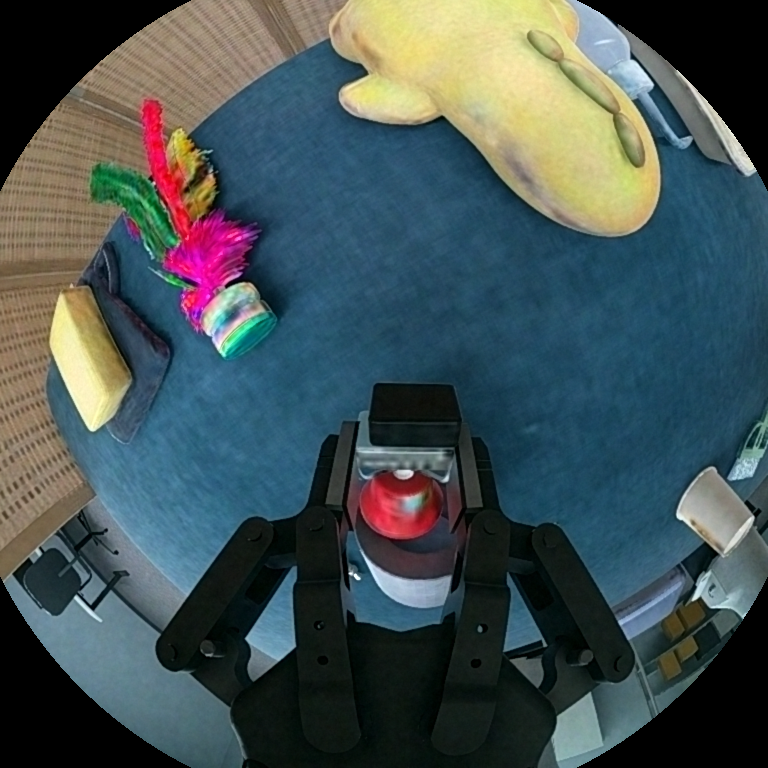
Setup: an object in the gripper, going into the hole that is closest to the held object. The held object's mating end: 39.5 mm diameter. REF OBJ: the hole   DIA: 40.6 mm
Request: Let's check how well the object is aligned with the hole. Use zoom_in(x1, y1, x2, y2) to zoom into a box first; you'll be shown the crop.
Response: zoom_in(280, 370, 510, 600)
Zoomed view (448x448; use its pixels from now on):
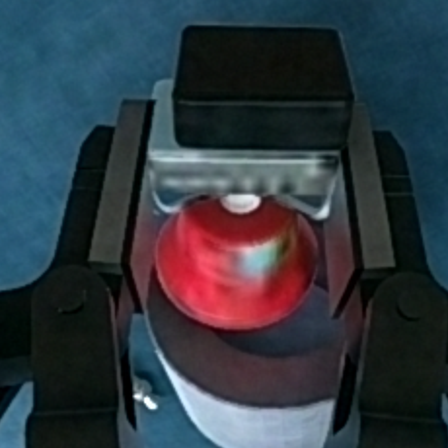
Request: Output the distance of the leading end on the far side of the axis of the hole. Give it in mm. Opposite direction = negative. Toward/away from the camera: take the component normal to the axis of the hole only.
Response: 6.5
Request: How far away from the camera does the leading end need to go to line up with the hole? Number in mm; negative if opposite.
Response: -6.5
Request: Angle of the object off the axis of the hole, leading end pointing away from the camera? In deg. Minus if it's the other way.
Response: 1
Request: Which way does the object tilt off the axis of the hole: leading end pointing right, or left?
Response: left
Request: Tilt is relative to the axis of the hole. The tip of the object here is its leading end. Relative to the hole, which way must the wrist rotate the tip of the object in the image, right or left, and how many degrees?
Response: Right, 7 degrees
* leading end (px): (236, 263)
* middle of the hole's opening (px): (279, 284)
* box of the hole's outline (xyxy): [196, 220, 361, 358]
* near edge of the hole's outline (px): (289, 357)
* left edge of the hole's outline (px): (196, 293)
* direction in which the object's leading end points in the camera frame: [0.01, 0.83, 0.55]
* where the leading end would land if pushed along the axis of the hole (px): (237, 268)
